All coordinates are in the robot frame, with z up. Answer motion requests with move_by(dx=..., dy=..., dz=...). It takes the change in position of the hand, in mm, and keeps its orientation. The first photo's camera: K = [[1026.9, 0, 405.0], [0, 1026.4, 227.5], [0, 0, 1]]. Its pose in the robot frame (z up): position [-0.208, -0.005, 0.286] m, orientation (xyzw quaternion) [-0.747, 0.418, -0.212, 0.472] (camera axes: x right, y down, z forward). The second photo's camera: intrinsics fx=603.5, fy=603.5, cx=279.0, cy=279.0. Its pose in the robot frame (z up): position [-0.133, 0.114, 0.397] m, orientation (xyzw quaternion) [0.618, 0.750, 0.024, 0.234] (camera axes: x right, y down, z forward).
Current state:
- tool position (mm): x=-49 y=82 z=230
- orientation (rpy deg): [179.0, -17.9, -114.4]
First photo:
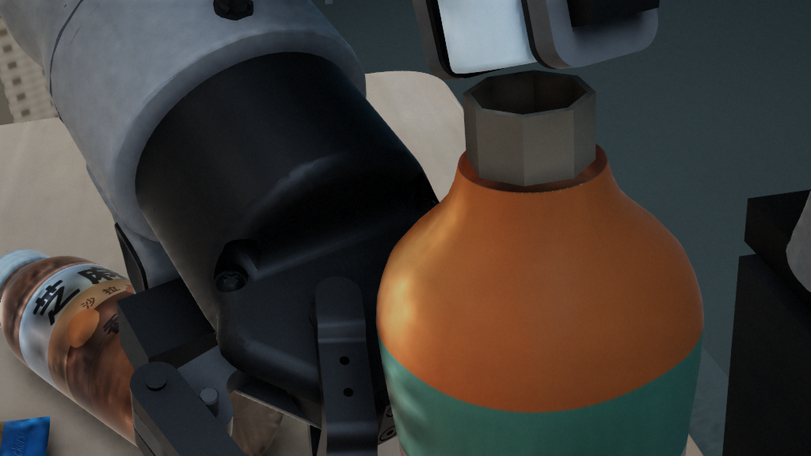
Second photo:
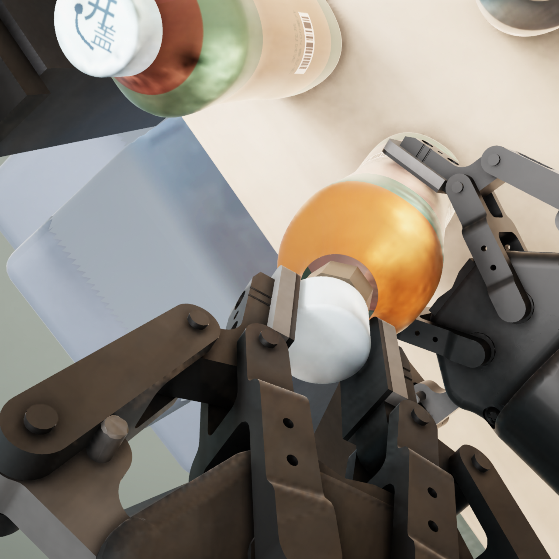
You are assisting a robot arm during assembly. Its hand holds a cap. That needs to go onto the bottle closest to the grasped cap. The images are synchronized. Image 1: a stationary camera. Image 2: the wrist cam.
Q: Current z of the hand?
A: 230 mm
